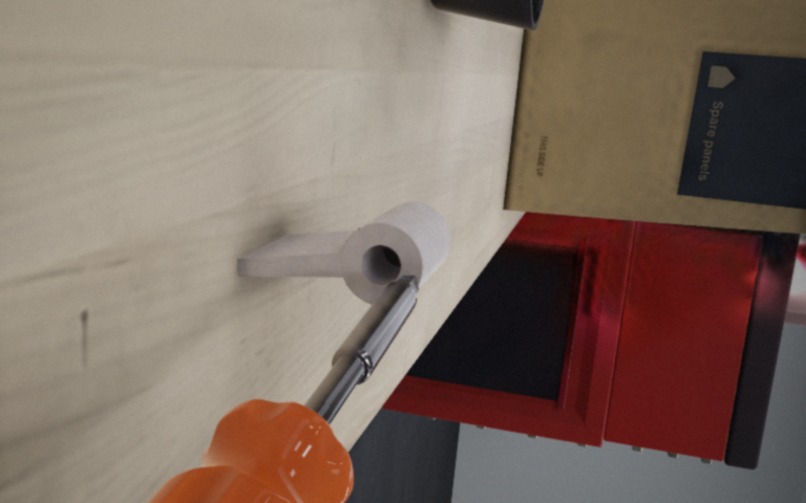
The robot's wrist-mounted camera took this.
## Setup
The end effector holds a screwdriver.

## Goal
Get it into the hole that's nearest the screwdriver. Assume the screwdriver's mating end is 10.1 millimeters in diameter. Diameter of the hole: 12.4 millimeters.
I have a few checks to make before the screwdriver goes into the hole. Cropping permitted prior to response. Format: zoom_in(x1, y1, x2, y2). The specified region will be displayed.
zoom_in(320, 180, 490, 350)
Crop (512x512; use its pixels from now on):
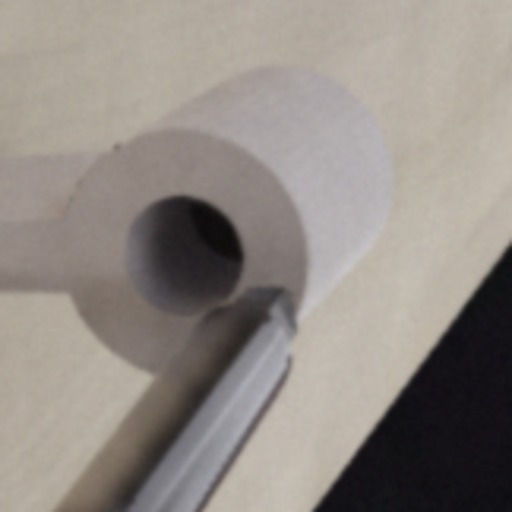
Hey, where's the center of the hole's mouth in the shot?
(183, 256)
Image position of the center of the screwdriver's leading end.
(280, 297)
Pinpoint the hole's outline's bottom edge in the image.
(183, 316)
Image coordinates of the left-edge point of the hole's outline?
(124, 253)
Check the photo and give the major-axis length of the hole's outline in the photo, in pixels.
123 px
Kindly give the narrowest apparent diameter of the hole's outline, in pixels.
116 px
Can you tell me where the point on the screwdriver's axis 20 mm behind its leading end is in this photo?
(227, 371)
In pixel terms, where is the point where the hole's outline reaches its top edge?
(183, 195)
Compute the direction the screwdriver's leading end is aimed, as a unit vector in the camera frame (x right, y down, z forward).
[0.25, -0.31, 0.92]
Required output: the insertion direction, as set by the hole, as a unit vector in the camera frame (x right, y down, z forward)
[0.23, -0.19, 0.95]
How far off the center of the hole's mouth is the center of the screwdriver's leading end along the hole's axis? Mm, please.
4.0 mm
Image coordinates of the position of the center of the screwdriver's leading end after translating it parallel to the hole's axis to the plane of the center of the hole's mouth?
(289, 288)
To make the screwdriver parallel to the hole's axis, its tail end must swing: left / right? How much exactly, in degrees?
right, 1°
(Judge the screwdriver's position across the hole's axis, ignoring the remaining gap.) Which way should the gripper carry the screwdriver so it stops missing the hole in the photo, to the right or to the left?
It should carry it to the left.
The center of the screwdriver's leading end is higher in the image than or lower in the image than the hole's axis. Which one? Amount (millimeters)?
lower, 2.8 mm
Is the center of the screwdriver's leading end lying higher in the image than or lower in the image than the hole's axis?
lower
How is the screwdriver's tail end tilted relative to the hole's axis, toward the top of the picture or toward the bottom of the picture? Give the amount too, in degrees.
down, 7°
